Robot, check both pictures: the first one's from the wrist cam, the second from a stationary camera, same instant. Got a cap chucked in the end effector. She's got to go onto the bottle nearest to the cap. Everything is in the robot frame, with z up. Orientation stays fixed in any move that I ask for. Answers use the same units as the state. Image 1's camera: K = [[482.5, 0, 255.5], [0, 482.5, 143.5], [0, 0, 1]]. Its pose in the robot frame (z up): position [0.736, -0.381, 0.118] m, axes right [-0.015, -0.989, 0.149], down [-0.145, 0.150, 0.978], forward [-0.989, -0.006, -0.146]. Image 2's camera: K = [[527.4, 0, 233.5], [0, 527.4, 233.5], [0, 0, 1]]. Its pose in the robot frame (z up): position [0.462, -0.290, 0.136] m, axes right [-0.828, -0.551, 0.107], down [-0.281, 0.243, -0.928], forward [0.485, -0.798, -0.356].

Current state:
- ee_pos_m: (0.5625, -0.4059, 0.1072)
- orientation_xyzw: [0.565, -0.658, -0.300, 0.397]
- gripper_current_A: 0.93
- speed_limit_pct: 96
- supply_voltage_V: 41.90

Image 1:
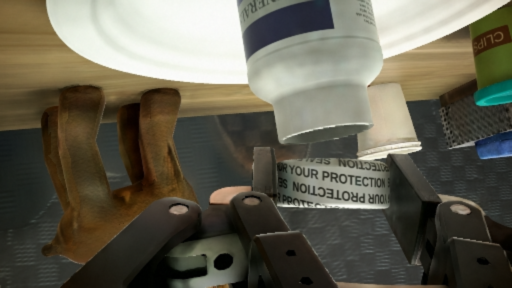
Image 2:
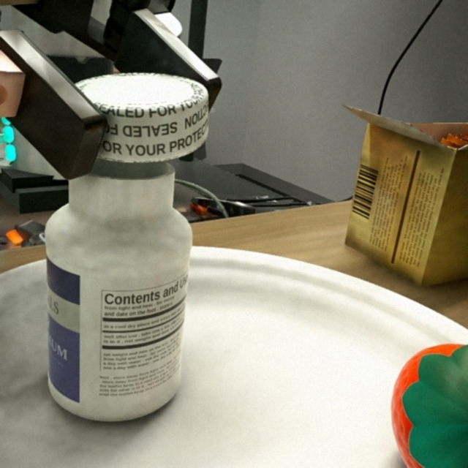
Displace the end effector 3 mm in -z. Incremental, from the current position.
(0.0000, 0.0000, -0.0030)
